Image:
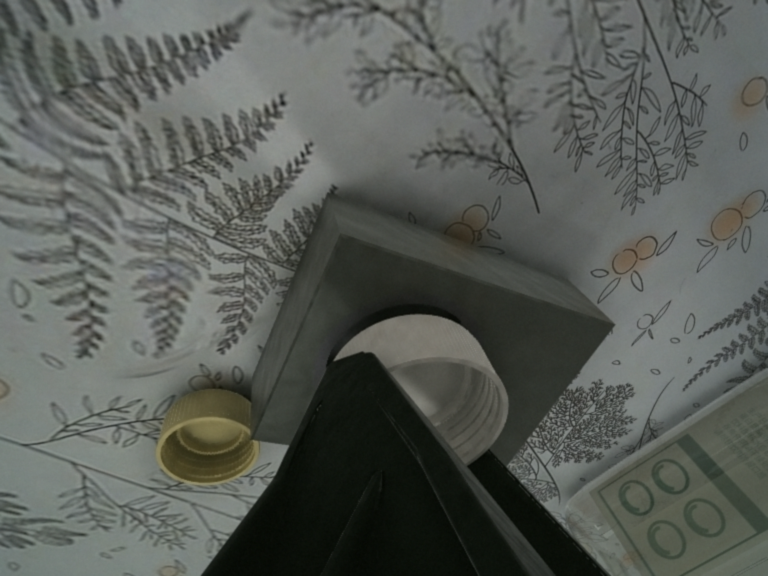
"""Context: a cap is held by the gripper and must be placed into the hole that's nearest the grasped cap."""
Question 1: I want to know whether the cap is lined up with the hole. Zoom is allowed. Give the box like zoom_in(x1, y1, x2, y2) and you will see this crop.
zoom_in(220, 190, 520, 490)
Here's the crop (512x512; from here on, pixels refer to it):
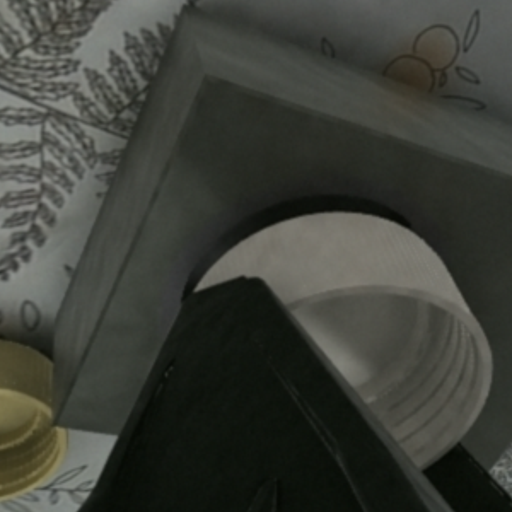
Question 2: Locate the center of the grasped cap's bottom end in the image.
(316, 318)
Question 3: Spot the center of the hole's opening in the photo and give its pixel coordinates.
(309, 303)
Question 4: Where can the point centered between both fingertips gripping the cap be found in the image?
(378, 354)
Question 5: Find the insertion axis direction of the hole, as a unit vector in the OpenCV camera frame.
[-0.21, -0.51, 0.83]
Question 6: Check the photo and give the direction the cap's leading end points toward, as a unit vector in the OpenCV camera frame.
[-0.18, -0.53, 0.83]
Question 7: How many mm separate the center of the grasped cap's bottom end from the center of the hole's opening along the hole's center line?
8.6 mm
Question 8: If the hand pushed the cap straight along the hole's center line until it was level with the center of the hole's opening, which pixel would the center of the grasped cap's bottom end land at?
(302, 281)
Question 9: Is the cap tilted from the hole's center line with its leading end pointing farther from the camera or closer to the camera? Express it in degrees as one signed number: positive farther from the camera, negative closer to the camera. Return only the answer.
-0.6
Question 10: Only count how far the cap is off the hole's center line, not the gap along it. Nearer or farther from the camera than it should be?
nearer
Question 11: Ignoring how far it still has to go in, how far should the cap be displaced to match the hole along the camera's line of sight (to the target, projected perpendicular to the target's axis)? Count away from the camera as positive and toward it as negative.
+4.8 mm
